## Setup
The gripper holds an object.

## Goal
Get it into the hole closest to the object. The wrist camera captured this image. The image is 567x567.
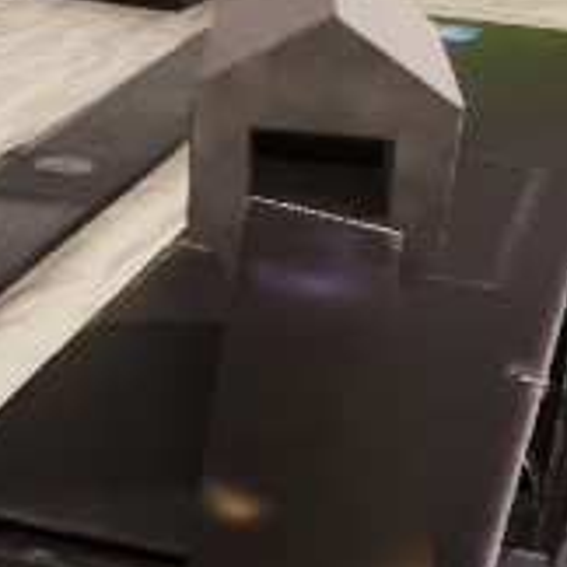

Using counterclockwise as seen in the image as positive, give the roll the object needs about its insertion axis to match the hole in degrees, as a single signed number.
8

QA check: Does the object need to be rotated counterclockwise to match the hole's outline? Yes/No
Yes
